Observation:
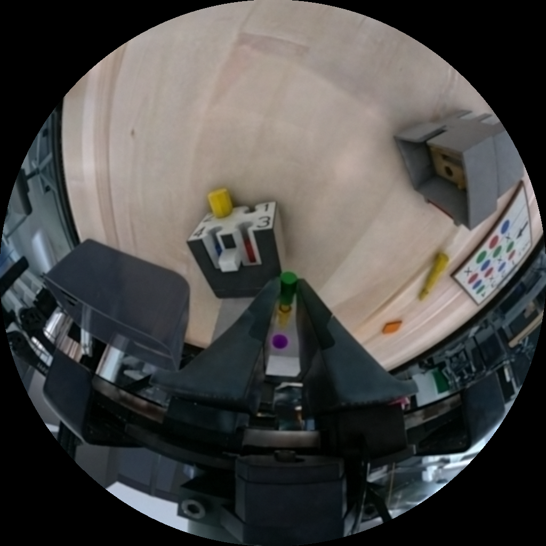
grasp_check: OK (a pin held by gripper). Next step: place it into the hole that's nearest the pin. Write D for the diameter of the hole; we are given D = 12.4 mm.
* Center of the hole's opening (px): (279, 341)
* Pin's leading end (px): (282, 329)
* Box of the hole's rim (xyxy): [272, 335, 287, 348]
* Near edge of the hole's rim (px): (278, 347)
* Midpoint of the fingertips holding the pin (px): (288, 280)
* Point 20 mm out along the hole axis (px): (283, 330)
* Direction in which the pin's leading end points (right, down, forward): [-0.03, 0.73, 0.68]
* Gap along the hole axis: 18.0 mm
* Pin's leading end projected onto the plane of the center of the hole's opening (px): (279, 339)
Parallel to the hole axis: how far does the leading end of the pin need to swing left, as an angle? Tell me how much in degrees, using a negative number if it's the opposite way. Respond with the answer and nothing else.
4
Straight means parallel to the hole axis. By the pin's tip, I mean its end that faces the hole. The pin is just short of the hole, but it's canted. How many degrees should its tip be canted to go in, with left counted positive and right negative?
+4°
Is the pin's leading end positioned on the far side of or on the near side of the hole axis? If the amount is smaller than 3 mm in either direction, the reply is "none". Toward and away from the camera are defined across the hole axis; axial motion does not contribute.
none
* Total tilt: 4°
